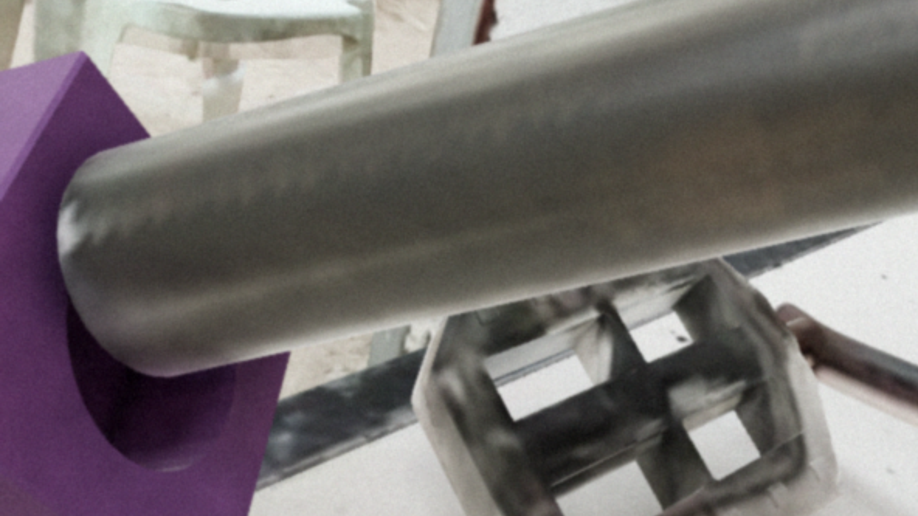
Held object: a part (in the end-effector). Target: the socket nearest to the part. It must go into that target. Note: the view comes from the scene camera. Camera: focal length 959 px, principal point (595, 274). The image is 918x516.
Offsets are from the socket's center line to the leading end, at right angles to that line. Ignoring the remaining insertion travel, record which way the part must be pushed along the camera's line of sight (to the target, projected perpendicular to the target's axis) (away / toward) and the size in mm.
Away, 4.1 mm

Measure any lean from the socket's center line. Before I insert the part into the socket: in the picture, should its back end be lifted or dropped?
Dropped

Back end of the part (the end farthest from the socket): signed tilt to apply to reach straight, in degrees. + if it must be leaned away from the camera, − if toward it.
2°

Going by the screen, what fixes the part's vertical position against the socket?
Bring it lower

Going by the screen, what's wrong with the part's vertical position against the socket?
It's high

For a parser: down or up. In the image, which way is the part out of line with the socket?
up
